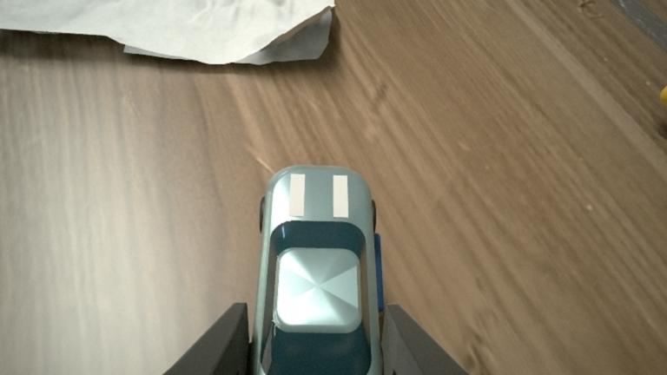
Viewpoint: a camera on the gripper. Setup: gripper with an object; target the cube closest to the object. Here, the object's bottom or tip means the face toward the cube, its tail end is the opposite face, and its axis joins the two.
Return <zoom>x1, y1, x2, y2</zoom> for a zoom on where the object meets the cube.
<zoom>150, 85, 440, 375</zoom>
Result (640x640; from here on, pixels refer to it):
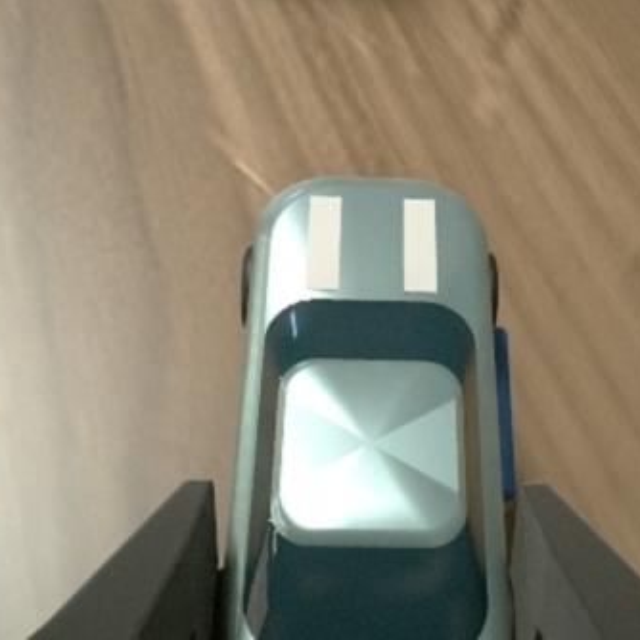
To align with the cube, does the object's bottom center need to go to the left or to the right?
Right
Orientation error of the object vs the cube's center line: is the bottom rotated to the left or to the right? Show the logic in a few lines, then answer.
Bottom at (366, 460)
20 mm back along its center line: (371, 386)
If it were straight, that would be at (389, 387)
The difference has a component of 18.2 px to the left
At about 9.26 px/mm, that's 18.2 / 9.26 = 2.0 mm
Its tail end leans asin(2.0 / 20) = 6° that way, so its bottom points to the right
Final answer: Right
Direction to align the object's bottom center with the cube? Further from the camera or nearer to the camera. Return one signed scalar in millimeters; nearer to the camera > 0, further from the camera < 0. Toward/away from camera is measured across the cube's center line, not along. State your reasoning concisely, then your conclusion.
Bottom at (366, 460), cube at (420, 399)
Gap along the axis ≈ 3.5 mm
Pushed straight on, it lands at (362, 471)
Its miss has a component of 87.5 px nearer to the camera
Scale that way ≈ 7.12 px/mm
Offset = 87.5 / 7.12 = 12.3 mm
Final answer: -12.3
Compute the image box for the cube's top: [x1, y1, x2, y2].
[318, 307, 521, 499]
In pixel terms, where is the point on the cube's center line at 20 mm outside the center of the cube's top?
(449, 324)
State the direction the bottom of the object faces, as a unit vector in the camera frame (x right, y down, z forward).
[-0.06, 0.58, 0.82]
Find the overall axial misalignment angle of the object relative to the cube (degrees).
6°
